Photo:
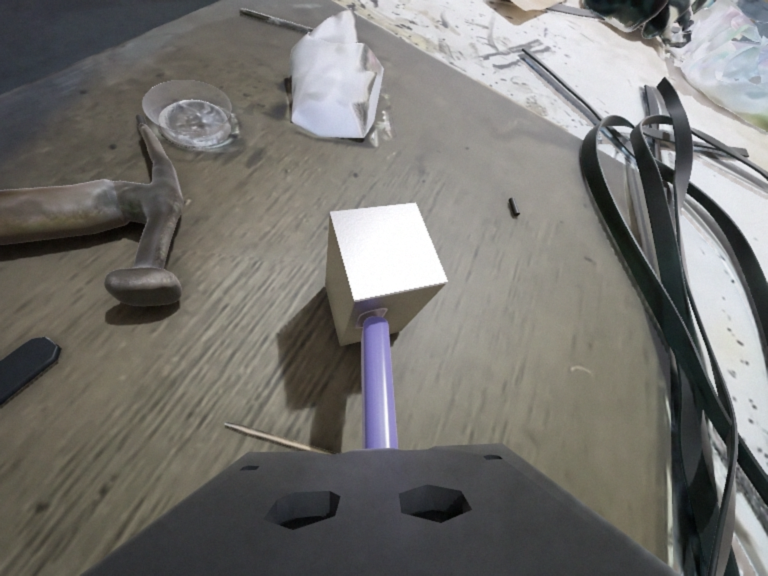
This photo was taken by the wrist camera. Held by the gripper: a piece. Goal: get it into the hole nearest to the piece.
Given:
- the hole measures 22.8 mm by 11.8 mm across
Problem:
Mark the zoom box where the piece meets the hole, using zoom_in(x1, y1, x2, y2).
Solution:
zoom_in(270, 270, 480, 480)
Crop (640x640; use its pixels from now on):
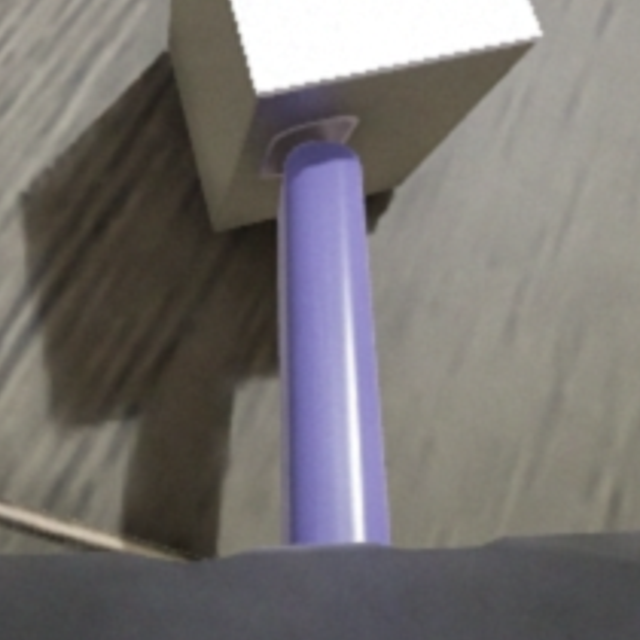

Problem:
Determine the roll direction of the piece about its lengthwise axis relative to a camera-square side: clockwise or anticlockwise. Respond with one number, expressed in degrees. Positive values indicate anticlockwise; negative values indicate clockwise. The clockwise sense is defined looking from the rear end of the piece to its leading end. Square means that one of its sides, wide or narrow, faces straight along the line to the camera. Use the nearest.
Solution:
-6.9

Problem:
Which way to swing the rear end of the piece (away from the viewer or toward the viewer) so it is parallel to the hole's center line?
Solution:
Away

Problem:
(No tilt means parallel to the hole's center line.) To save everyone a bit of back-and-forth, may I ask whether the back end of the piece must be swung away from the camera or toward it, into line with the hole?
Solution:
Away

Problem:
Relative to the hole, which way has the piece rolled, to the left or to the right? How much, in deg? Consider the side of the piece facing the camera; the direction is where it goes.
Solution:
2.4 deg left

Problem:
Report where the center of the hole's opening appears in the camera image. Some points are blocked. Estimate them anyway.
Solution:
[305, 149]

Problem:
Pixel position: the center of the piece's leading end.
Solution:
[316, 171]

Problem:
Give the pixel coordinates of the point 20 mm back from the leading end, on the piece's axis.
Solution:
[322, 297]

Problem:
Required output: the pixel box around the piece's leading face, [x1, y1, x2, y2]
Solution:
[283, 134, 352, 203]

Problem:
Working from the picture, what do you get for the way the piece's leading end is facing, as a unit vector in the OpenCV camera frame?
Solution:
[-0.06, -0.79, 0.62]

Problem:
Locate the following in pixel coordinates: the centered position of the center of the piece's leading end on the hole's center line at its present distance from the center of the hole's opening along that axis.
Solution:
[312, 173]

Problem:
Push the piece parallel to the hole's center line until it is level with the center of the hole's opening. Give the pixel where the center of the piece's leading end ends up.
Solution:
[309, 147]
